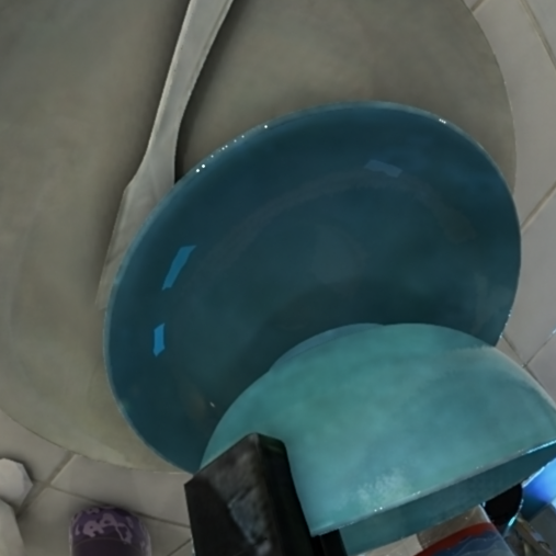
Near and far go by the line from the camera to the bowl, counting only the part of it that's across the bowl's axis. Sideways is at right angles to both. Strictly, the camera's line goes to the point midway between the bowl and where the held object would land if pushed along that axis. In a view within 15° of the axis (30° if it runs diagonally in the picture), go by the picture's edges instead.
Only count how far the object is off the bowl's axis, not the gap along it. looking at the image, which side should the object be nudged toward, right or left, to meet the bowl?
right
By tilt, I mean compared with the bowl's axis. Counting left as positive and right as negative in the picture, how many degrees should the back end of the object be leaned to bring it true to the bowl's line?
-11°
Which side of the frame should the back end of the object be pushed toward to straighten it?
Right
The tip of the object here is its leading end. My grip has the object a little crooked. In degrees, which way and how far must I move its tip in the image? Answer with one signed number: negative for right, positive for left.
11°
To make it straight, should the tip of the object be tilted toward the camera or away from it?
The tip should be tilted 14° away from the camera.
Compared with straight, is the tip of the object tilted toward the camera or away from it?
The tip is tilted 14° toward the camera.
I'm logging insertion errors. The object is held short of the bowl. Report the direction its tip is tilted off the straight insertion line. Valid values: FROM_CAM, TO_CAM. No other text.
TO_CAM
